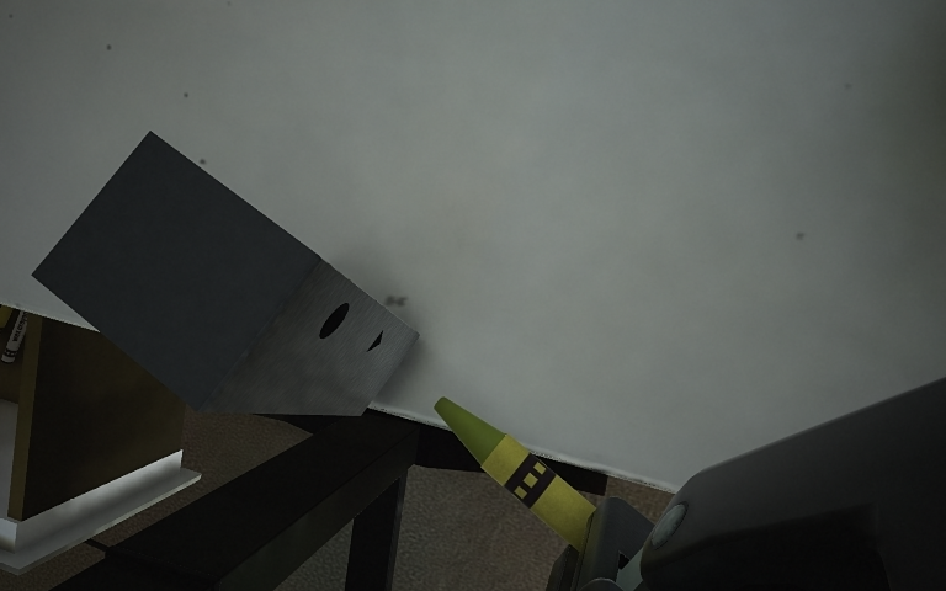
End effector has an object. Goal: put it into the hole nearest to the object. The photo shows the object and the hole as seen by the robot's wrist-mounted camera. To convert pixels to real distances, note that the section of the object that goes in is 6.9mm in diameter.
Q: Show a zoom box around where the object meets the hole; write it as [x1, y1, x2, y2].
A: [250, 160, 640, 550]
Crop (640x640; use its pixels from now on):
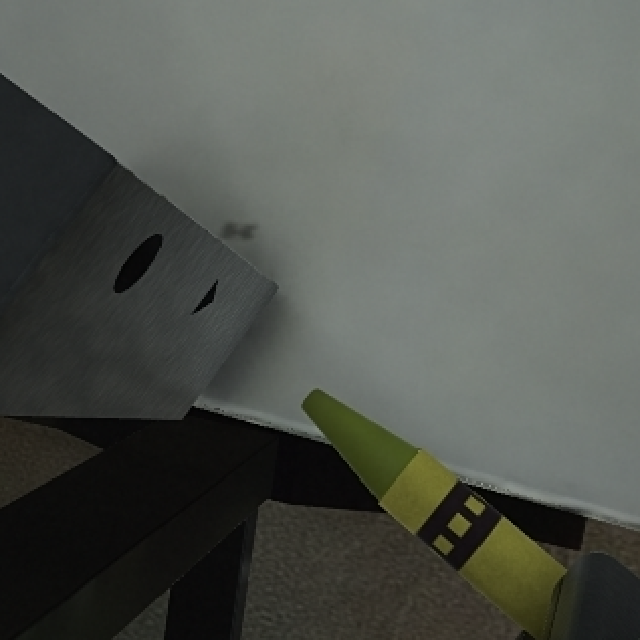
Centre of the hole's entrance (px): (138, 263)
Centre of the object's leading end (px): (308, 396)
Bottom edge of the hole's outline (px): (115, 292)
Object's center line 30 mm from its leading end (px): (517, 576)
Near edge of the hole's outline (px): (129, 256)
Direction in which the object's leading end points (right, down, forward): [-0.76, -0.61, 0.20]
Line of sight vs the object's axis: 81.6°
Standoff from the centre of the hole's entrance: 22 mm
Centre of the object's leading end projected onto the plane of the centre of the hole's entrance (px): (156, 281)

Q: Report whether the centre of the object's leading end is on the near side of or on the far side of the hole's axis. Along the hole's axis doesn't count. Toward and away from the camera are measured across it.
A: Far side

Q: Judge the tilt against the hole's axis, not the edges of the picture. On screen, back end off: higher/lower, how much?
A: Lower, 3.3°

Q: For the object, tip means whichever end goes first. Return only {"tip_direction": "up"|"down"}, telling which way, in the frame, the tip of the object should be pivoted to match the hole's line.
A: {"tip_direction": "down"}
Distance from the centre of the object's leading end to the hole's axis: 9 mm
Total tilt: 3.6°
